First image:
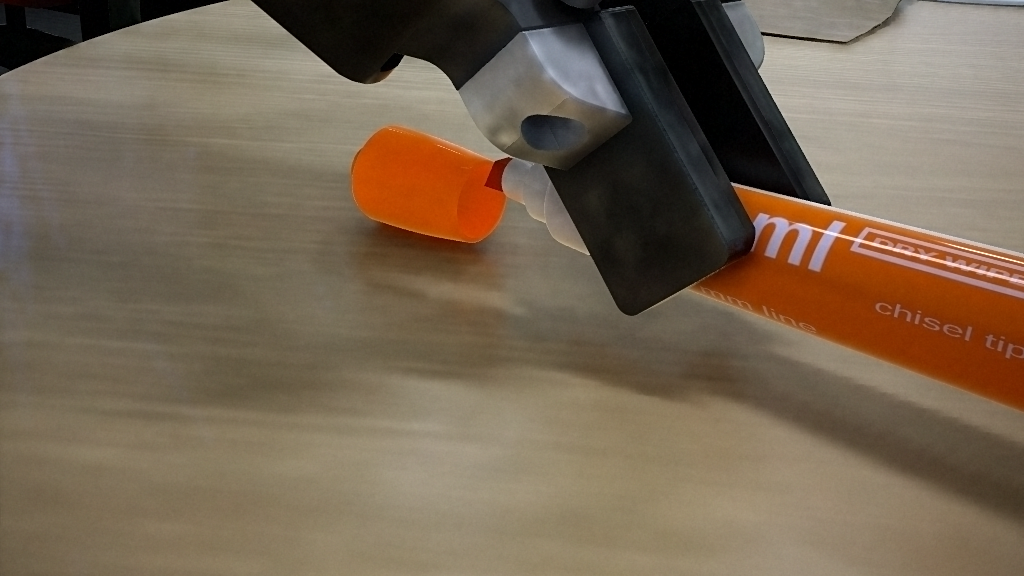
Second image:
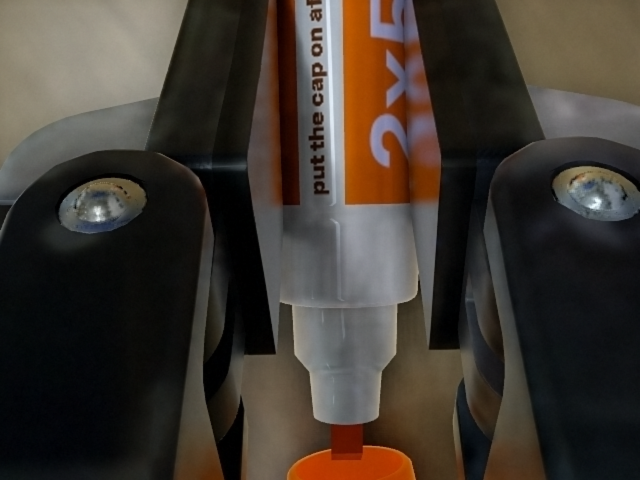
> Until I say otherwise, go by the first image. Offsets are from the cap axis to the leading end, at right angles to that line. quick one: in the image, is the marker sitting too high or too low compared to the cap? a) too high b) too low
a

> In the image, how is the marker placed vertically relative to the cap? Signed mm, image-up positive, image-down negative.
+4.9 mm

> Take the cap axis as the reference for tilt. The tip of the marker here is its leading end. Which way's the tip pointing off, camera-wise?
Away from the camera.

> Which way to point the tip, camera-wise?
Toward the camera.

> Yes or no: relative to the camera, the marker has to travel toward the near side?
No

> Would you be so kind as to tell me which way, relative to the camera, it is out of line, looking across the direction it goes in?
Toward the camera

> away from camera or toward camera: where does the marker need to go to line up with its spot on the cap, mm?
away from camera, 1.9 mm
